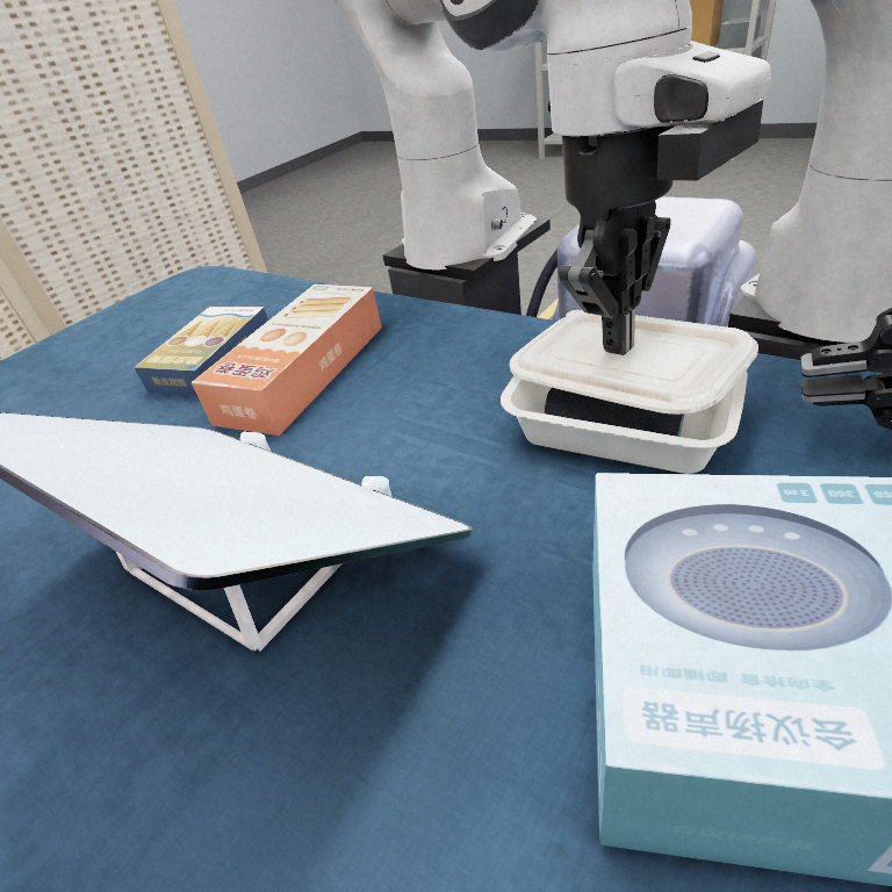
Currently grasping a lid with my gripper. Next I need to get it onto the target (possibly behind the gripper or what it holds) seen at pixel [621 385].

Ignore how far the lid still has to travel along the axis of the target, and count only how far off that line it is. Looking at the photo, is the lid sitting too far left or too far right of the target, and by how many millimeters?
Too far right, 2.4 mm
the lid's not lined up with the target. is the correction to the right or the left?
to the left
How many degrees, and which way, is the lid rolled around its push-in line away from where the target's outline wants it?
15° clockwise.
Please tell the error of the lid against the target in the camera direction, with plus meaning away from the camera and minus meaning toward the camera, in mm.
+28.6 mm
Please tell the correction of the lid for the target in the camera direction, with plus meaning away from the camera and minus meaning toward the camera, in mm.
-28.6 mm
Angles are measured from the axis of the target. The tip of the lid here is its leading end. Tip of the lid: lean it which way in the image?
Left
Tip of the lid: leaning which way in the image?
Right
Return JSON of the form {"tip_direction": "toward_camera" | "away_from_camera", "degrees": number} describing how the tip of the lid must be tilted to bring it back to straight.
{"tip_direction": "away_from_camera", "degrees": 2}
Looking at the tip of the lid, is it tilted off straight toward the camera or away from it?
Toward
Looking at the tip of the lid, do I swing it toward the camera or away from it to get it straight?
Away
